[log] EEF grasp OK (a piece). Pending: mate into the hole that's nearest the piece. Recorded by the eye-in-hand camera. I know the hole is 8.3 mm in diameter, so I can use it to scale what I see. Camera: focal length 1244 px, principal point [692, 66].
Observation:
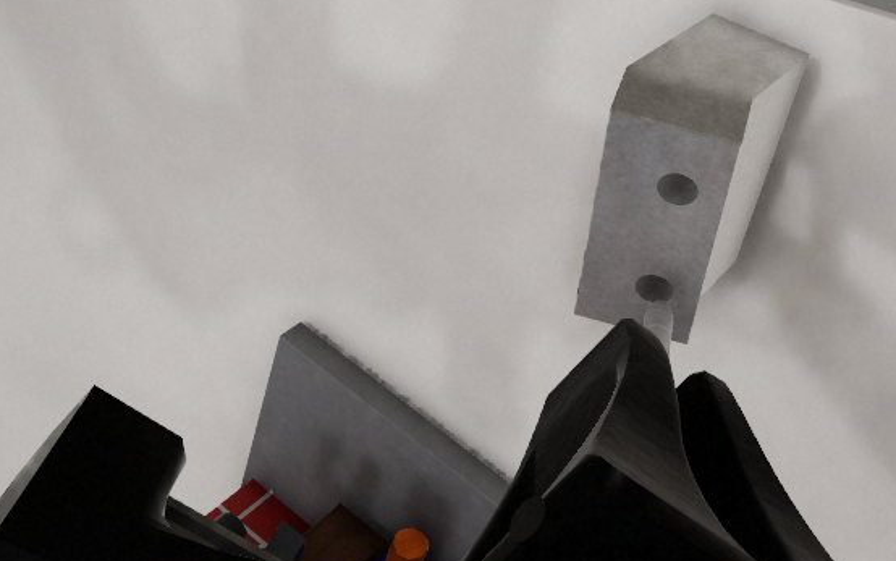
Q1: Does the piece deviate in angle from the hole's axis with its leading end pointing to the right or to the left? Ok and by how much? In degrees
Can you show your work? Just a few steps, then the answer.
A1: Leading end at [660, 304]
10 mm back along its center line: [656, 336]
If it were straight, that would be at [650, 340]
The difference has a component of 4.5 px to the right
At about 4.94 px/mm, that's 4.5 / 4.94 = 0.9 mm
Its tail end leans asin(0.9 / 10) = 5° that way, so its leading end points to the left
Answer: 5° left

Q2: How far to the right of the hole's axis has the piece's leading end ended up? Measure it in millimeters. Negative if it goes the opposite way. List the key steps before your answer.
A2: Leading end at [660, 304], hole at [654, 289]
Gap along the axis ≈ 3.6 mm
Pushed straight in, it lands at [664, 291]
Its miss has a component of 10.5 px to the right
Scale that way ≈ 4.73 px/mm
Offset = 10.5 / 4.73 = 2.2 mm
Answer: 2.2

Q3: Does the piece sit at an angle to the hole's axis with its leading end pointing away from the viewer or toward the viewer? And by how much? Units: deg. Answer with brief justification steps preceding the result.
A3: If it were straight, the piece would be seen about 48° from end-on
It's seen about 40° from end-on
Its tail end leans 48 - 40 = 8° toward the viewer, so its leading end points away from the viewer
Answer: 8° away
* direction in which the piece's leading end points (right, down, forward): [0.06, -0.48, 0.88]
